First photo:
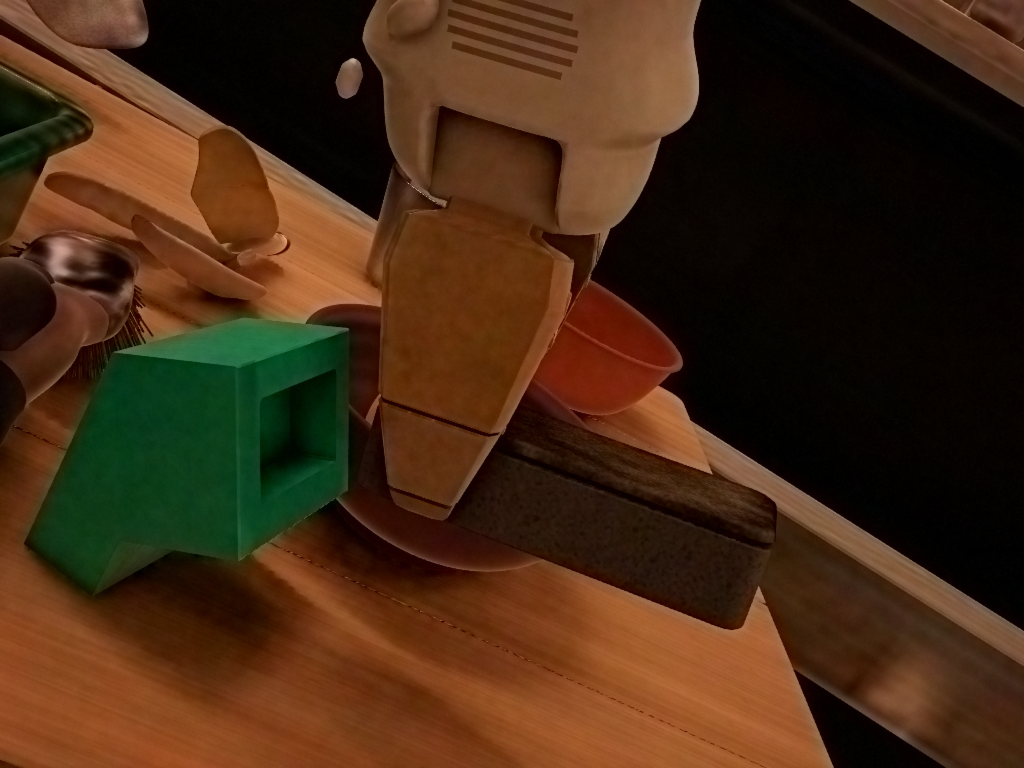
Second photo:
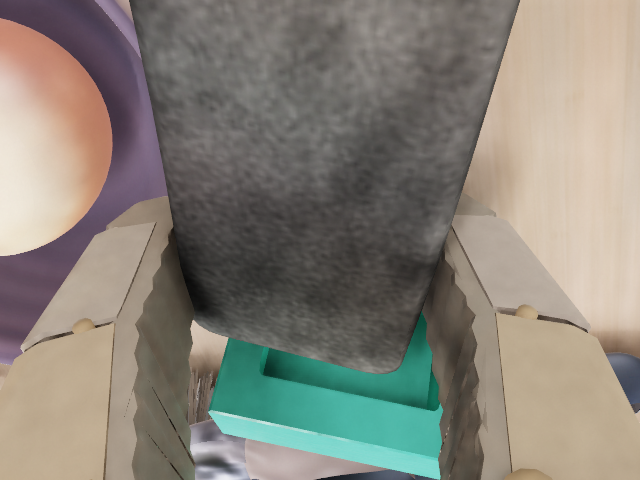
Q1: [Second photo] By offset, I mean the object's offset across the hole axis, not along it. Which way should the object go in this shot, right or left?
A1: It should go right.

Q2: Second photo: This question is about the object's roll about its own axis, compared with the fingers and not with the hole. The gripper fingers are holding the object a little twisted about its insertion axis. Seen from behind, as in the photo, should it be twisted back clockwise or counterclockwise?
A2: Counterclockwise

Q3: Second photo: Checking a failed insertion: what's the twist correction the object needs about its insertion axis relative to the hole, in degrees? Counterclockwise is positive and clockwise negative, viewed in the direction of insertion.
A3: 4°

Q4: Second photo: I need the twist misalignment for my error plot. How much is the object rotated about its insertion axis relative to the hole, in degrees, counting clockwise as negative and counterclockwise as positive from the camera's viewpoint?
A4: -4°

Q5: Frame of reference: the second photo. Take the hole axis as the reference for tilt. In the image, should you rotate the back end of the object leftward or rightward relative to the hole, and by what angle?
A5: Rightward, 4°

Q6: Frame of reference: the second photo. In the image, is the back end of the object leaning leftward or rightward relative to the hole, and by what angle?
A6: Leftward, 4°

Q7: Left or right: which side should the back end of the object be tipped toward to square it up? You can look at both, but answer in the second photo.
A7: Right

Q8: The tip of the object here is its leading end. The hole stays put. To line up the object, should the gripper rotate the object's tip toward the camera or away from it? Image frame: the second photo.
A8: Rotate the tip 14° away from the camera.

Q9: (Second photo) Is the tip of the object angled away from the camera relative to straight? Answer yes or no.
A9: no

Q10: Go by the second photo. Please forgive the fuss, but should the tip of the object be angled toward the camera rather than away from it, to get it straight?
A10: No
